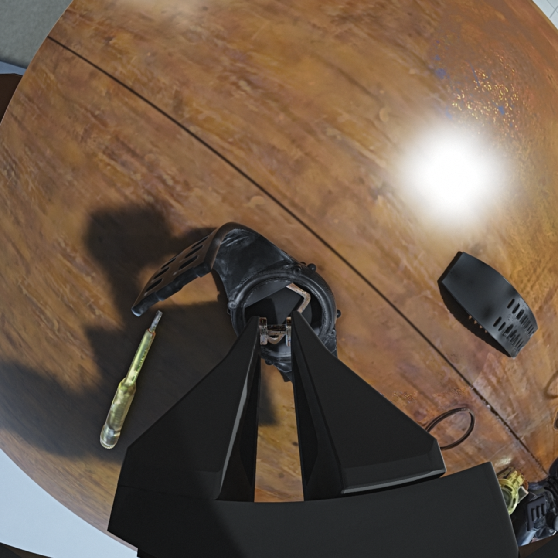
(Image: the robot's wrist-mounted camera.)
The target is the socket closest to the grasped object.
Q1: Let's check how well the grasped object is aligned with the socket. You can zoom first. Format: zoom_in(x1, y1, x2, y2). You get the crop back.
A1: zoom_in(180, 230, 350, 400)
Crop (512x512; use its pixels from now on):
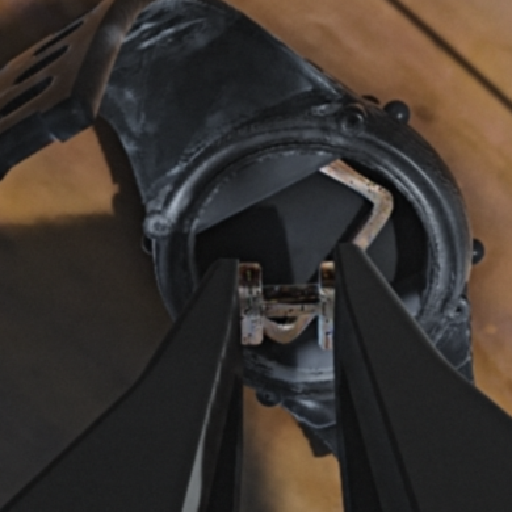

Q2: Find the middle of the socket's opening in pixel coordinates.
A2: (307, 270)

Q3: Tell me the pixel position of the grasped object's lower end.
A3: (290, 297)

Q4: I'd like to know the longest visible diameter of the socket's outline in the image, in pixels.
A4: 248

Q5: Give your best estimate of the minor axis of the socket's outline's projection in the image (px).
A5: 224

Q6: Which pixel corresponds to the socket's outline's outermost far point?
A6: (285, 374)

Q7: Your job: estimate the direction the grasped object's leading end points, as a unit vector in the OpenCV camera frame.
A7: [-0.01, -0.59, 0.81]

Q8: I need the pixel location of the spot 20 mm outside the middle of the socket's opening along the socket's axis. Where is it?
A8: (294, 337)

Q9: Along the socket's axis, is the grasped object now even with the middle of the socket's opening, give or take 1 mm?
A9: no

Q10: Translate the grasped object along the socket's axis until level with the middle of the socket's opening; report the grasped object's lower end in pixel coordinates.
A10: (296, 268)

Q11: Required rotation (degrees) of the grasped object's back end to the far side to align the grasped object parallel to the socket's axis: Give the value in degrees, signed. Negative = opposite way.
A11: -18

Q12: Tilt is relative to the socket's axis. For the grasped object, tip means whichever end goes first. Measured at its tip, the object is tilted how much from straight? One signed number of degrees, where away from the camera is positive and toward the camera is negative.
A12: -18°

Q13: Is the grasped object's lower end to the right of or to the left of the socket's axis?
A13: left

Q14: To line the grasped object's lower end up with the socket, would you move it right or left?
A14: right

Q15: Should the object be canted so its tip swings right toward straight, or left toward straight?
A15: Right
